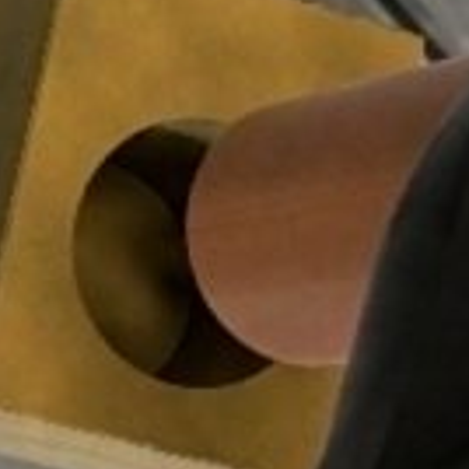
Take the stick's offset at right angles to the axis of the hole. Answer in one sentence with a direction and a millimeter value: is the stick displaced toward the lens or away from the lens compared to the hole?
It is displaced 1.5 mm away from the lens.
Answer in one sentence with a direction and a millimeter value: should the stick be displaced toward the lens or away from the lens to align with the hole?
It should be displaced 1.5 mm toward the lens.
